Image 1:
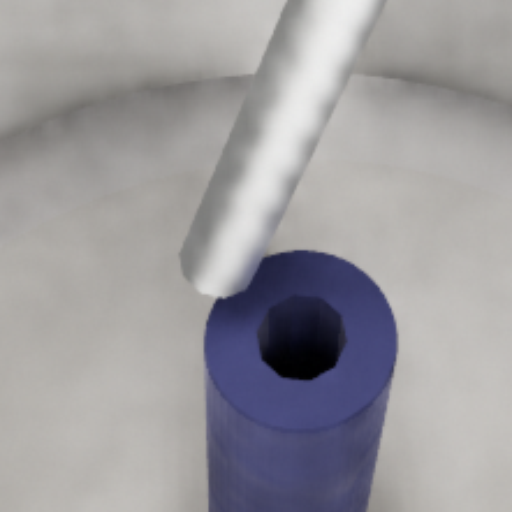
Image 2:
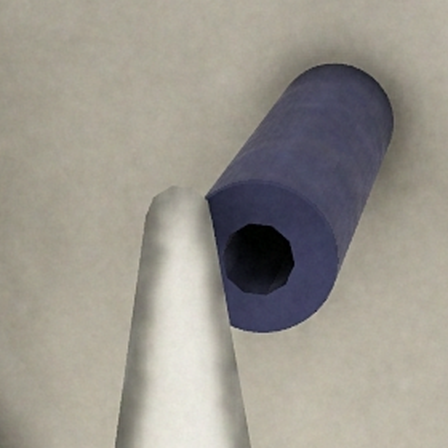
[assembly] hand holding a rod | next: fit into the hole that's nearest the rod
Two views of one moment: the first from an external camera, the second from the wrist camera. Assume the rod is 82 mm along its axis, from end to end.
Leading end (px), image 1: [217, 262]
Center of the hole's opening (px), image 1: [301, 337]
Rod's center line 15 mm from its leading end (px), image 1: [271, 144]
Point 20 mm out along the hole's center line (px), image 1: [311, 218]
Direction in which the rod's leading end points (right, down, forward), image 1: [-0.35, 0.63, 0.69]
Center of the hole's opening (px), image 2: [257, 259]
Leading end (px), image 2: [178, 219]
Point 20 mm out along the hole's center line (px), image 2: [211, 343]
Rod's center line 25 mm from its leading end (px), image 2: [180, 272]
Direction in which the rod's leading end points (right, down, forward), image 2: [-0.02, -0.28, 0.96]
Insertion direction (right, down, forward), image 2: [0.22, -0.41, 0.88]
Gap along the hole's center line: 3.0 mm
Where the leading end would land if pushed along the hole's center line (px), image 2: [186, 209]
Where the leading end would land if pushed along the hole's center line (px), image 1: [218, 279]

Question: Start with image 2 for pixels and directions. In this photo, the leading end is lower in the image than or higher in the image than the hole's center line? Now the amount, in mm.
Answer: Higher, 4.2 mm

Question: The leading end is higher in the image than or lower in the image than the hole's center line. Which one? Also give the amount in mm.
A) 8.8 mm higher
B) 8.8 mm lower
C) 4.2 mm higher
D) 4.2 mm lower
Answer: C

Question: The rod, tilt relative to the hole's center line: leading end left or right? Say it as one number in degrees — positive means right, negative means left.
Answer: -13

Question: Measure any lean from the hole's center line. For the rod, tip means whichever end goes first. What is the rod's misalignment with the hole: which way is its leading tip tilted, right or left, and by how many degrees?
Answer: Left, 13 degrees

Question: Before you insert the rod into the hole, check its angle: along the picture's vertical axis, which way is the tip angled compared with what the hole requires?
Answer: Down

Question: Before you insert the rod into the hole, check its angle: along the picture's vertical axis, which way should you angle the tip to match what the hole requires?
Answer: Up

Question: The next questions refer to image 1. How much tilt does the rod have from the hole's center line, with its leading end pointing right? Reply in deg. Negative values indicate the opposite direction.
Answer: -14

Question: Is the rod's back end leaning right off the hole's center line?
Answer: Yes
